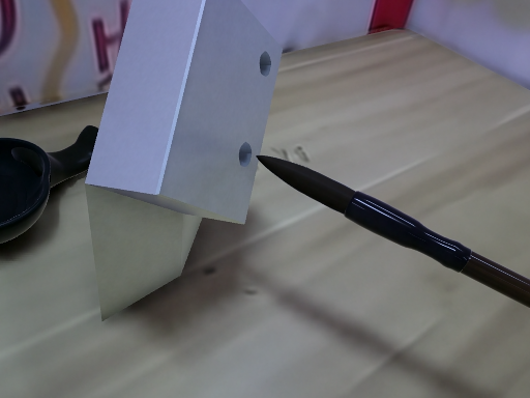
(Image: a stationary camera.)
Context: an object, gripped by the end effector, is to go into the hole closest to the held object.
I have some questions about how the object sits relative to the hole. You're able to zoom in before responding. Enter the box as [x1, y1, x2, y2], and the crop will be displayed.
[220, 110, 330, 220]
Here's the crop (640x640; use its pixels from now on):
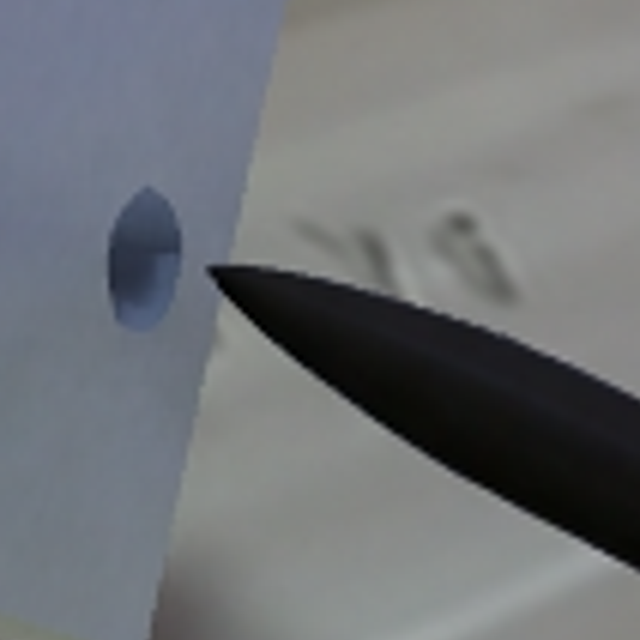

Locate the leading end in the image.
[209, 268]

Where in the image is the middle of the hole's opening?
[144, 260]

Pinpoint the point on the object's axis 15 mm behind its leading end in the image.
[436, 382]

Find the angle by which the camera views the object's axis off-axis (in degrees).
74°

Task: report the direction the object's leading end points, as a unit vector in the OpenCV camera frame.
[-0.86, -0.45, 0.23]

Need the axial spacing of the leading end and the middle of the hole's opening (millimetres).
4.6 mm

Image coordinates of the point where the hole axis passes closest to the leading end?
[213, 267]

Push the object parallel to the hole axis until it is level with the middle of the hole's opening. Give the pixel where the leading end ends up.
[140, 261]

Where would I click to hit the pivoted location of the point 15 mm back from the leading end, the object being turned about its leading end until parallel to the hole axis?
[443, 291]

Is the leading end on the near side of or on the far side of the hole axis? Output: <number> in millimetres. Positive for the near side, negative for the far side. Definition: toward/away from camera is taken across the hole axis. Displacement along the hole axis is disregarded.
+0.5

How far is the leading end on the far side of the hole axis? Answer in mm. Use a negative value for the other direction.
-0.5

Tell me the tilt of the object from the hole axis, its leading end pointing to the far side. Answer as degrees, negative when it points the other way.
-12

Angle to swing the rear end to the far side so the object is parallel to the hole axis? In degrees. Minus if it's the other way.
-12
